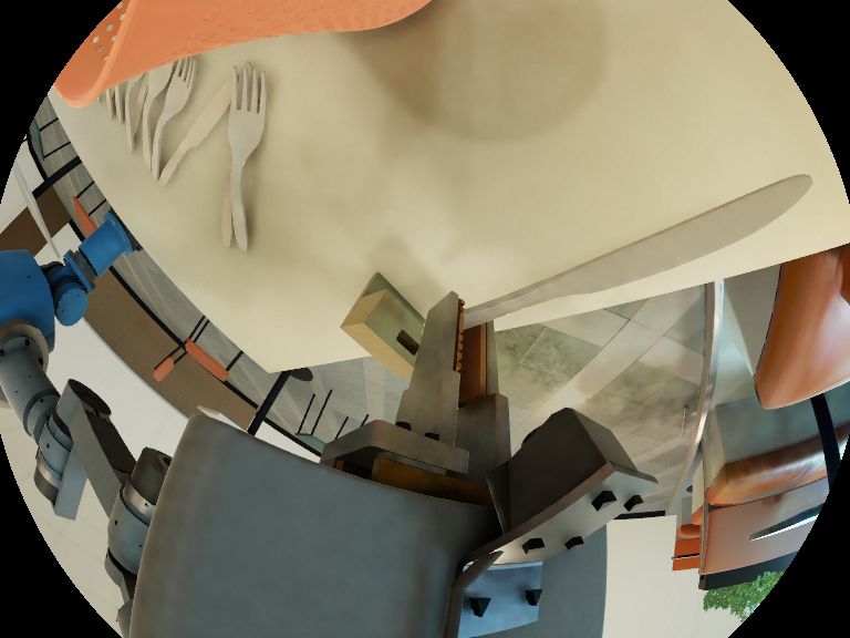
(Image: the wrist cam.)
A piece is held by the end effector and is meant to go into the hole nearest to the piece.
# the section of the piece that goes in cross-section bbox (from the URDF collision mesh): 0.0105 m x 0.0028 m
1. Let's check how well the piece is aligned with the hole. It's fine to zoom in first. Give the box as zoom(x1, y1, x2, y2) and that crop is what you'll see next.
zoom(350, 290, 470, 410)
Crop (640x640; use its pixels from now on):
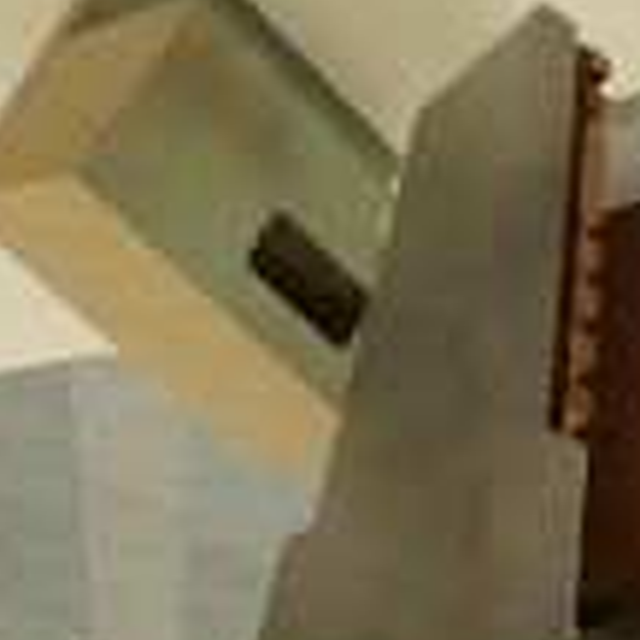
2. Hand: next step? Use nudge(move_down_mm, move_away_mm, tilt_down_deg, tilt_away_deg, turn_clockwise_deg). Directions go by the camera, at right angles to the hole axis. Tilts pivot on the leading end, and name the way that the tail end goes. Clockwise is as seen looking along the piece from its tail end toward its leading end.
nudge(3.7, -3.7, 7, 9, 18)
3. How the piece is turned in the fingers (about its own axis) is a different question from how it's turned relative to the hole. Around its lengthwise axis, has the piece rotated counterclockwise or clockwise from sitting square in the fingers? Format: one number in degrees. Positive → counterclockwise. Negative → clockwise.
8
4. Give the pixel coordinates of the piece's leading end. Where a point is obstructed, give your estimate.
(395, 235)
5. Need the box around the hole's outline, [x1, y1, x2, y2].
[242, 204, 375, 354]
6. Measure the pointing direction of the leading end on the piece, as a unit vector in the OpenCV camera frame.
[-0.49, 0.22, 0.84]
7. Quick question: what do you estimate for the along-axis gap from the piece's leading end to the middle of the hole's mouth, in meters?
0.0091 m
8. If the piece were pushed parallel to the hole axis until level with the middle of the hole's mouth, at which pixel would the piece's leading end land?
(338, 240)
